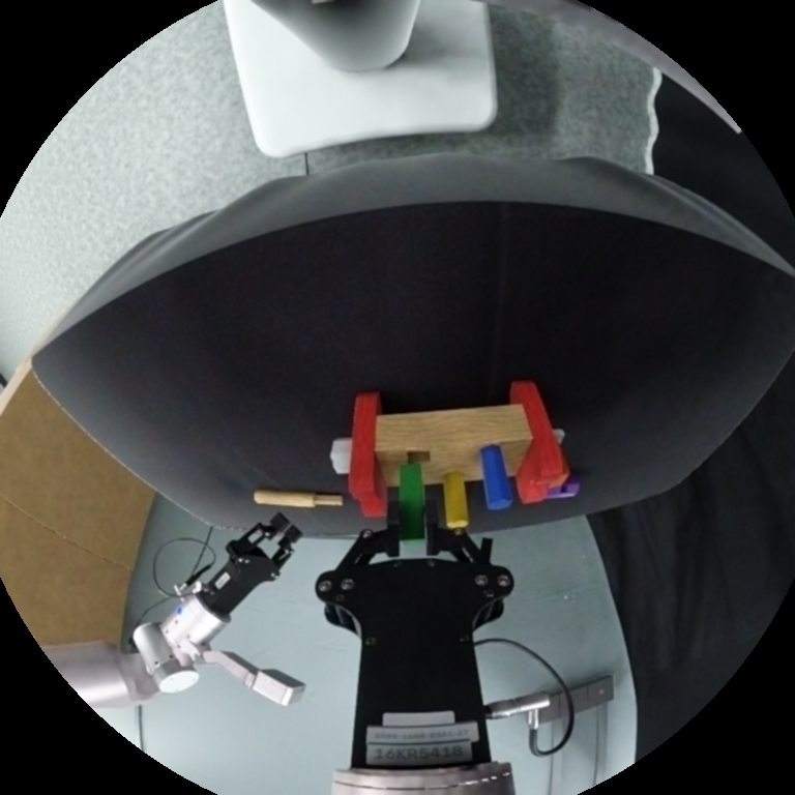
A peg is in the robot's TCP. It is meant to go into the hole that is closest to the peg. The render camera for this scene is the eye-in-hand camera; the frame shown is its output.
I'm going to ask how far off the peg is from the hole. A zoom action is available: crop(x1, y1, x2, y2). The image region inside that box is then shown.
crop(350, 440, 490, 580)
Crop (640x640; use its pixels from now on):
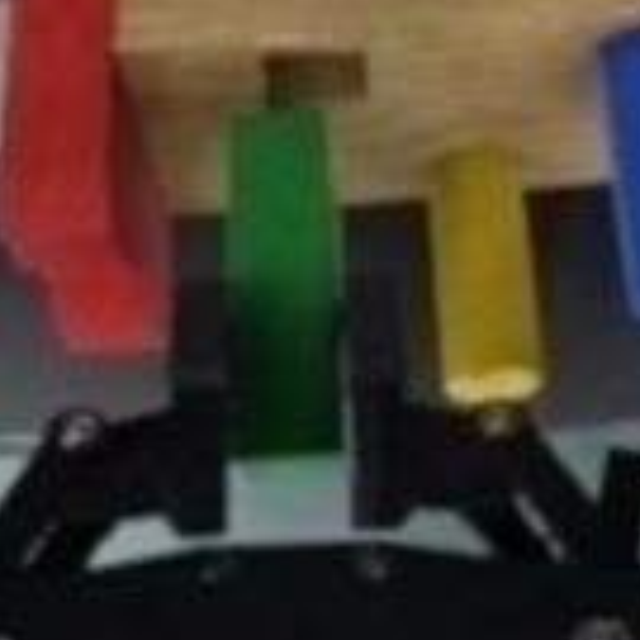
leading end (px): (282, 127)
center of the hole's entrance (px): (316, 79)
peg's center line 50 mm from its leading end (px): (292, 444)
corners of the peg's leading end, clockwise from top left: (224, 110), (324, 99), (336, 143), (242, 152)
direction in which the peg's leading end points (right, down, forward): [-0.01, -0.76, 0.65]
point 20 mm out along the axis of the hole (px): (322, 199)
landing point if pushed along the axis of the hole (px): (281, 102)
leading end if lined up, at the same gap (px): (318, 104)
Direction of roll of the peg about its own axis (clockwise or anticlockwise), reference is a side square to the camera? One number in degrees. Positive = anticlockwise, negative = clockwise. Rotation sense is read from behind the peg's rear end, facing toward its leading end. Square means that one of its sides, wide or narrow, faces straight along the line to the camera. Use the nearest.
+7.8
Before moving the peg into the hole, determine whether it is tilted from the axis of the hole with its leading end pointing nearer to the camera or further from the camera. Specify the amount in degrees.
nearer, 0.8°
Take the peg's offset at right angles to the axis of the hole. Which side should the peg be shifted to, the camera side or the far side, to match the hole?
The camera side, 7 mm.
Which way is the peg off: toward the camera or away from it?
Away from the camera, 7 mm.
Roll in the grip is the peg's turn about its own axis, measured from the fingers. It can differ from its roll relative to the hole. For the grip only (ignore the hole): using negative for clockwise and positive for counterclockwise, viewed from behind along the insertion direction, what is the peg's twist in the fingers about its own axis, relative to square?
9.4°
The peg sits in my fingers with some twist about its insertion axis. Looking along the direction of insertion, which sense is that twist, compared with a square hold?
Counterclockwise
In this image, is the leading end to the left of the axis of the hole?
yes
